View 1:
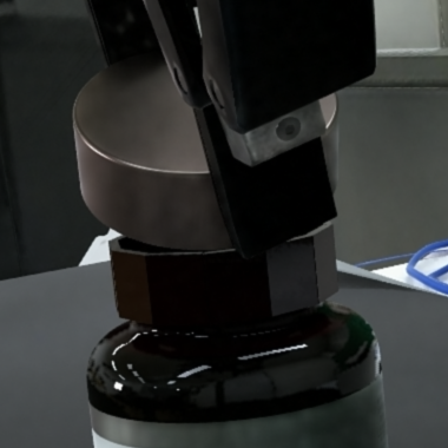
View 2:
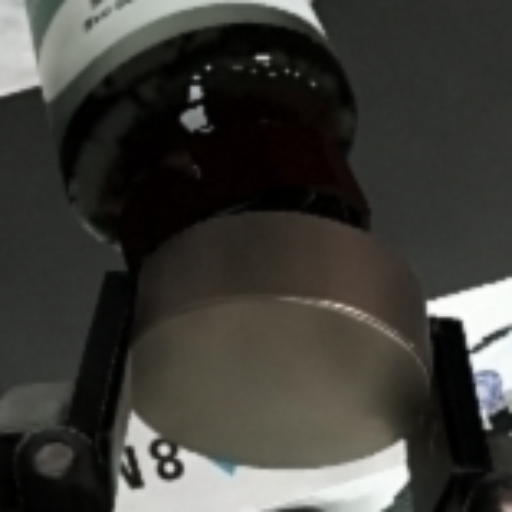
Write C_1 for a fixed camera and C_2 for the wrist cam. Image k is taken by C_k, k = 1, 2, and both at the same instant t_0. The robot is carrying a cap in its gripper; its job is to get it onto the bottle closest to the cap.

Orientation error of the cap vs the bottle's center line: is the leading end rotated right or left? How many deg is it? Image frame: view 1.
left, 3°
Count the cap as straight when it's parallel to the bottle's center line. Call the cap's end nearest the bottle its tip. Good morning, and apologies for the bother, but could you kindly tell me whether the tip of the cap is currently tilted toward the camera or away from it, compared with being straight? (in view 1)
Away
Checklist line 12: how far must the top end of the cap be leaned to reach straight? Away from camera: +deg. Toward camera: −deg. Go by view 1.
25°
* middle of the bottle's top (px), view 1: (219, 232)
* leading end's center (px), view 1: (209, 177)
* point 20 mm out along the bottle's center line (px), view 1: (210, 138)
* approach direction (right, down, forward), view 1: [0.09, 0.97, 0.21]
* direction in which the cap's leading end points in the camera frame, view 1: [0.02, 0.80, 0.60]
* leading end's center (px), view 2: (280, 315)
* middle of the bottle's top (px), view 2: (256, 265)
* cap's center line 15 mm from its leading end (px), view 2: (275, 383)
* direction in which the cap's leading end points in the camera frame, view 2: [-0.01, -0.75, 0.66]
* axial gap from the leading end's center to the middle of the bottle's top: 11.9 mm
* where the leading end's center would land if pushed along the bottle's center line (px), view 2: (259, 262)
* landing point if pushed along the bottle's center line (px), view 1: (215, 232)
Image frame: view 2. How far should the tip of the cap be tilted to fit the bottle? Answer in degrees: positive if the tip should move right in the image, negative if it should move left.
-20°
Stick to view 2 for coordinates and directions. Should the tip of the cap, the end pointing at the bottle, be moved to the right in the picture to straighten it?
No
